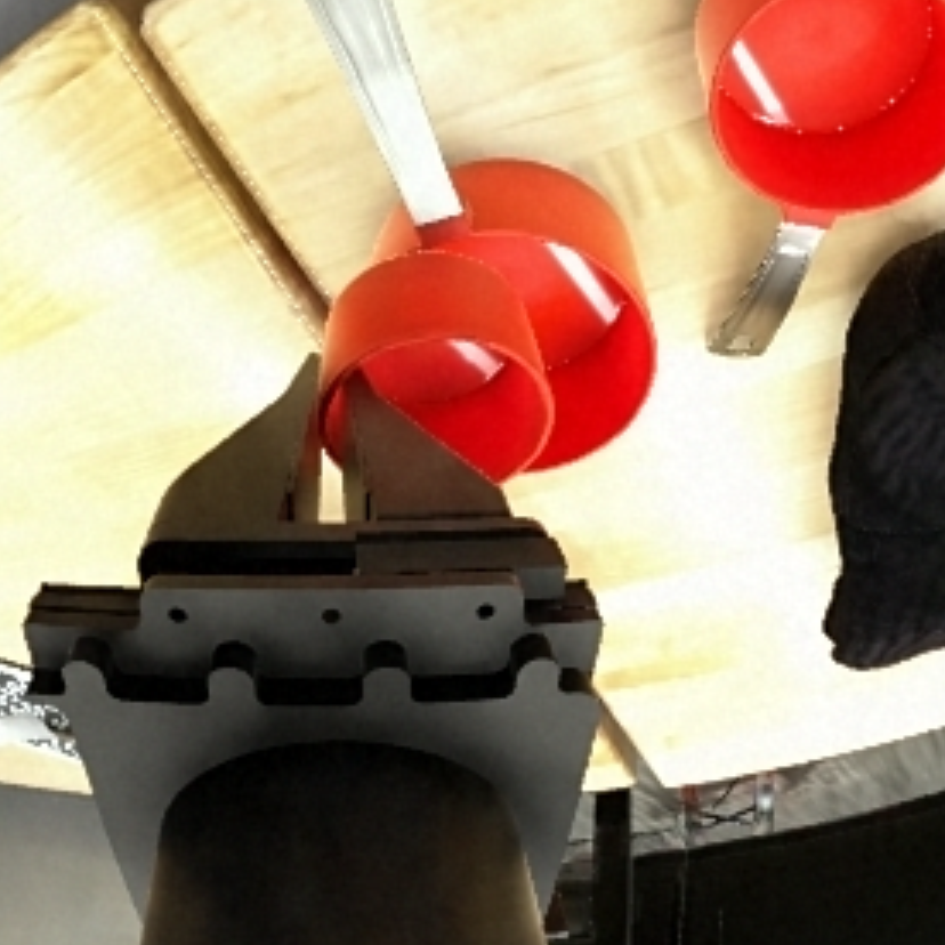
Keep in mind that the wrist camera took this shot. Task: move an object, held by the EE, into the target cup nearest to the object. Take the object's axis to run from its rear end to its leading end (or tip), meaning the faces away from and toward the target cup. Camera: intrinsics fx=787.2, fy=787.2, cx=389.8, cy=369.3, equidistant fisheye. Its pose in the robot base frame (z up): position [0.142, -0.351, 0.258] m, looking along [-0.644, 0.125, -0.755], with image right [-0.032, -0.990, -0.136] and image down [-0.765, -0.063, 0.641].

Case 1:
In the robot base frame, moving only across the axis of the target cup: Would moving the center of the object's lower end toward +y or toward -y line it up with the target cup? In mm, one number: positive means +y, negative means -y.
-19.8
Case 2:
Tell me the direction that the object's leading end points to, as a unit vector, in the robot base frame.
[0.01, 0.16, -0.99]
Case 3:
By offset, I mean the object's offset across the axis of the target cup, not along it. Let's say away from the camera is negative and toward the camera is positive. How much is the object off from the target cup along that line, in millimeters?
+17.6 mm
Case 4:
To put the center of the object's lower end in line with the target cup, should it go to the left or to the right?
Right
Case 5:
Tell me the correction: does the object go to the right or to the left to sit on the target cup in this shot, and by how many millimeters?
To the right, 20.7 millimeters
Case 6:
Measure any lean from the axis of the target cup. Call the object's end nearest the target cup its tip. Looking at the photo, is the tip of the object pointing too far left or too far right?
It's pointing too far left.
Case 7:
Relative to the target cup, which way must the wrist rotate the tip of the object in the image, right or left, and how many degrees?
Right, 10 degrees
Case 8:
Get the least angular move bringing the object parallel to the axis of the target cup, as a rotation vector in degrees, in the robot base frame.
[-9, 1, 0]
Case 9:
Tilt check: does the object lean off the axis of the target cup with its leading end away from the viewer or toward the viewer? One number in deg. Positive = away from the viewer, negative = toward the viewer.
0
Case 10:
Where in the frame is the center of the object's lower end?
[426, 330]
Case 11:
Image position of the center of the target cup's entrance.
[500, 368]
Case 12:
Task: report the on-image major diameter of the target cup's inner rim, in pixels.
299
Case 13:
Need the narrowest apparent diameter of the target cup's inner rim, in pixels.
233
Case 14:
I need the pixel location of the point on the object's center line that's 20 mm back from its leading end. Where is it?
[431, 382]
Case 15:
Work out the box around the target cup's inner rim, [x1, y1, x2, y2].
[352, 237, 651, 470]
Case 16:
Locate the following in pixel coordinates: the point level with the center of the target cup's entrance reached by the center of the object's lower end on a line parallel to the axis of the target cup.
[429, 309]
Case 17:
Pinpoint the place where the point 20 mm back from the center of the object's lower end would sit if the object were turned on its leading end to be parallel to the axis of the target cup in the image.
[417, 381]
